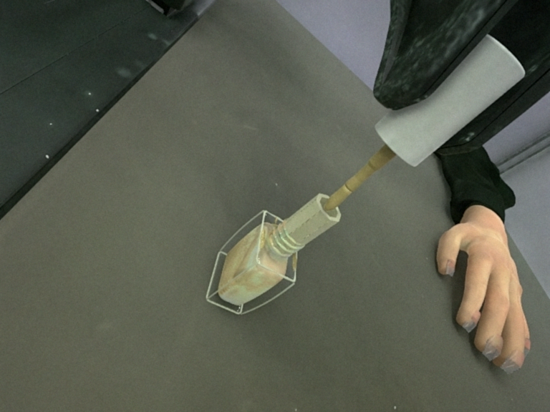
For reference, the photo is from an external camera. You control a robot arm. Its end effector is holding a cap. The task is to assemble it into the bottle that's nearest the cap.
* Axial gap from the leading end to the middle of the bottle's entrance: 2 mm
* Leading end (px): (325, 208)
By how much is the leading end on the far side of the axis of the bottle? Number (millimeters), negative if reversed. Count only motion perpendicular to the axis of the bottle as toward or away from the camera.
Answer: -6
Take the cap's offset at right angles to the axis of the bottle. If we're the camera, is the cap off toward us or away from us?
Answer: toward us
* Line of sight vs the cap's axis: 65°
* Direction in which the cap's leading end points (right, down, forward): [-0.58, 0.62, 0.53]
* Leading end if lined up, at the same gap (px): (333, 204)
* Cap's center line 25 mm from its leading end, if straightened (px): (393, 158)
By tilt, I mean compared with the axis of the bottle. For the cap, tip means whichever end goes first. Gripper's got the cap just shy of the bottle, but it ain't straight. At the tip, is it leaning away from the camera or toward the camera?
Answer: Toward
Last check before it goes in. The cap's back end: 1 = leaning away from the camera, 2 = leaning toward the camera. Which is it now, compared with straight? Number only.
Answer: 1
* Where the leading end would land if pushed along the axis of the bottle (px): (321, 212)
